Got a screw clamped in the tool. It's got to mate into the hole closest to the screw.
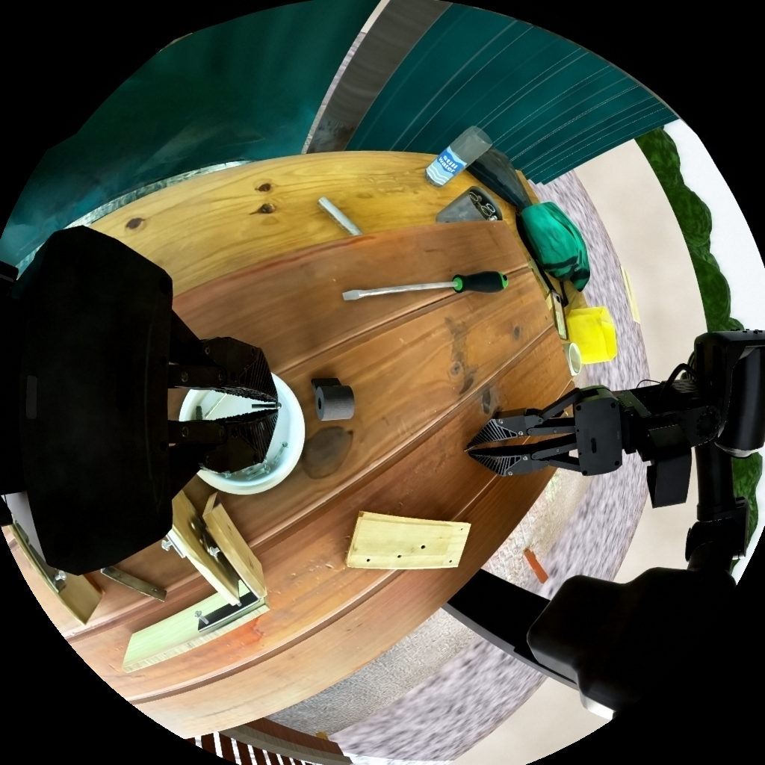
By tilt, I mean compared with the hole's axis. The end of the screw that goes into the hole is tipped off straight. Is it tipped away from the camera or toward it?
toward
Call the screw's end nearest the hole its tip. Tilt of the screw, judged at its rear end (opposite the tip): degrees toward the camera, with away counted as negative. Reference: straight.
-13°
